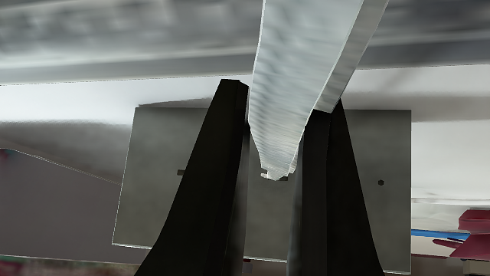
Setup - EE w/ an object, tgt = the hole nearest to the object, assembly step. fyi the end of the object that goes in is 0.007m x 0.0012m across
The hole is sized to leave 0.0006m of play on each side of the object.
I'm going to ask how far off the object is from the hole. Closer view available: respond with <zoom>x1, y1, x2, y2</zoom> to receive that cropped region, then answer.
<zoom>210, 120, 310, 220</zoom>
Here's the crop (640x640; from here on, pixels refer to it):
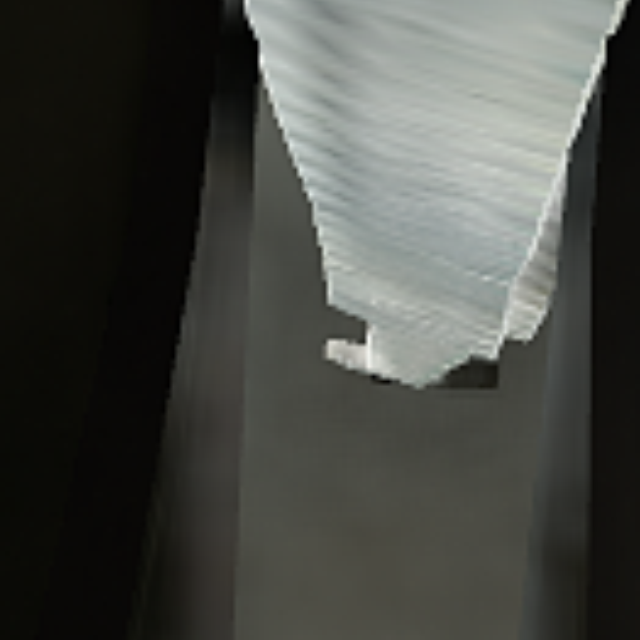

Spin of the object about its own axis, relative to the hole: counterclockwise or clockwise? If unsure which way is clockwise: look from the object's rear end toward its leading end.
Clockwise

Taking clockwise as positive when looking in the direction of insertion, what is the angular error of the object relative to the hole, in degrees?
12°

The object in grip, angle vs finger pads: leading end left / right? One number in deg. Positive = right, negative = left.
-1

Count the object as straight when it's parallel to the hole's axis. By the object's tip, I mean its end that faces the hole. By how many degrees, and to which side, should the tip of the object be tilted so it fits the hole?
12° to the right

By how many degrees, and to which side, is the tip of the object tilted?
12° to the left

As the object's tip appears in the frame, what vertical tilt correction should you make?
Tip tilted down

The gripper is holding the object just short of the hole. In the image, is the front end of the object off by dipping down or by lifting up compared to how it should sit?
up

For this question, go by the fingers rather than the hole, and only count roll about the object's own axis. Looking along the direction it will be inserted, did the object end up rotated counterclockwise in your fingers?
No

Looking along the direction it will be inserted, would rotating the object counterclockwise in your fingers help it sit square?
Yes

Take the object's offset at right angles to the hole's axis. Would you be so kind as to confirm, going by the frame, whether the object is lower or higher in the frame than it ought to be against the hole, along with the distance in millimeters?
Lower, 1.2 mm

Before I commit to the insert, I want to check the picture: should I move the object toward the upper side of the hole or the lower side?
Move it toward the upper side in the picture.

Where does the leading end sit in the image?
(378, 366)

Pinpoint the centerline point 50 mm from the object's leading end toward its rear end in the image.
(395, 261)

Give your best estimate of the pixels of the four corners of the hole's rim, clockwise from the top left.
(373, 344), (501, 350), (498, 389), (370, 382)

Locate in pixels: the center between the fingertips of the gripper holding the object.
(441, 19)

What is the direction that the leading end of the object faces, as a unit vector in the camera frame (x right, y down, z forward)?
[0.04, 0.18, 0.98]

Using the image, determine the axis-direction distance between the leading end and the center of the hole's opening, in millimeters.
6.3 mm

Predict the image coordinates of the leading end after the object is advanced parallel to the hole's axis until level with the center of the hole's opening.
(397, 386)

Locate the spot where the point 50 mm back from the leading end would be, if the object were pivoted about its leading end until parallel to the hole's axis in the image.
(164, 147)

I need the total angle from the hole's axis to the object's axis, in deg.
14 degrees
